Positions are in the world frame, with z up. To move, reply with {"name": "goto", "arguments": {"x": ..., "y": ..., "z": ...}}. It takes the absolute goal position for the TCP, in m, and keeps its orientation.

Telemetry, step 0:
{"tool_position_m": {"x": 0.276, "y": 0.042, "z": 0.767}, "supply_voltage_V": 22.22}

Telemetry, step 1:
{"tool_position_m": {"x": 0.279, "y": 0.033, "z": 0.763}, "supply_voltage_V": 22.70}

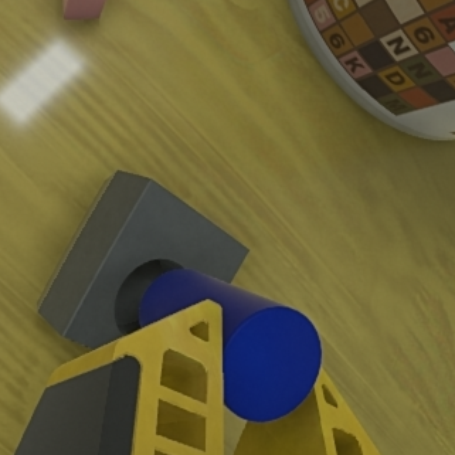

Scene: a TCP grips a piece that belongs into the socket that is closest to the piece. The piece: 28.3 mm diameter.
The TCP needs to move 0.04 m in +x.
{"name": "goto", "arguments": {"x": 0.319, "y": 0.033, "z": 0.763}}
